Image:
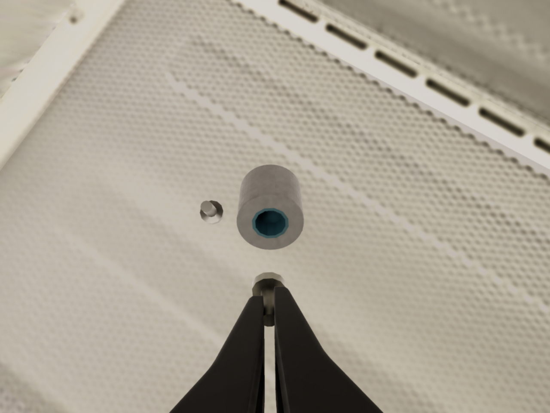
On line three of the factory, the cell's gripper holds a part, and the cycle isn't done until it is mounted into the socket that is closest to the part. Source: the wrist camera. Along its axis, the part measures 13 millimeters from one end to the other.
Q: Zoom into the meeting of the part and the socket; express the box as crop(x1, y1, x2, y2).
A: crop(140, 150, 370, 380)
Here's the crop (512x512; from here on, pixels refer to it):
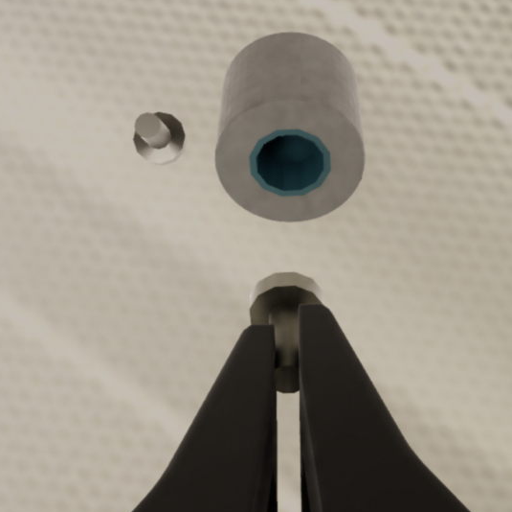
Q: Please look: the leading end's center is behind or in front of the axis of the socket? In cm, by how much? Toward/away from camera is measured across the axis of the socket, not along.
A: In front, 0.24 cm
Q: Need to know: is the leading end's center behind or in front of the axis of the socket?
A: In front
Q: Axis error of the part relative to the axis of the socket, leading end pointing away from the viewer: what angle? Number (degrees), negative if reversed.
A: 1
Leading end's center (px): [287, 300]
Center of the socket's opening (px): [290, 163]
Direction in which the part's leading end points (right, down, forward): [-0.02, -0.52, 0.85]
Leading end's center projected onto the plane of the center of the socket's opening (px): [288, 149]
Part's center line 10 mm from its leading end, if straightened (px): [286, 361]
